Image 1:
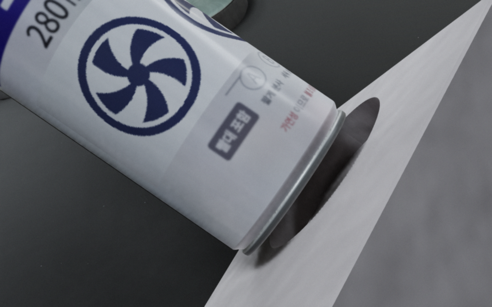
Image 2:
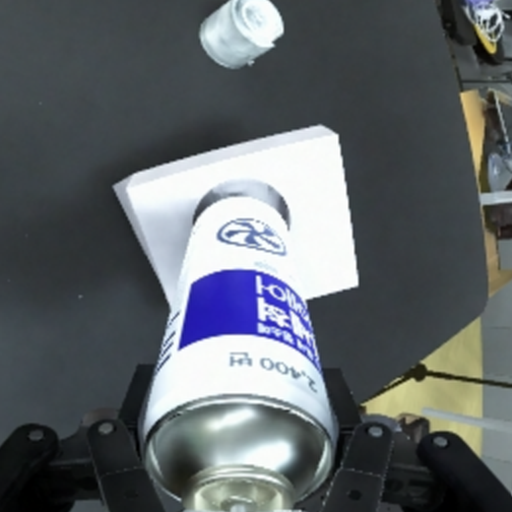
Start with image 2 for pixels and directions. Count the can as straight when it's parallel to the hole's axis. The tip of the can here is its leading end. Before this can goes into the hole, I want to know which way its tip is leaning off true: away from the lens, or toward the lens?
Away from the lens
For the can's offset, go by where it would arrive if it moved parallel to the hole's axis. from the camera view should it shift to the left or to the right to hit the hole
to the right
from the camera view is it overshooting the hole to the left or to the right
to the left
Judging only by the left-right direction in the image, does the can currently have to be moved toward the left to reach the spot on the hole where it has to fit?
No
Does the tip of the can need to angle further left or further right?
Further left
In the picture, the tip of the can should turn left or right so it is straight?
left
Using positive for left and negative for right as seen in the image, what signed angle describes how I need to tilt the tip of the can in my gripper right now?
6°
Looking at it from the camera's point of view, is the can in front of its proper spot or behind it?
behind
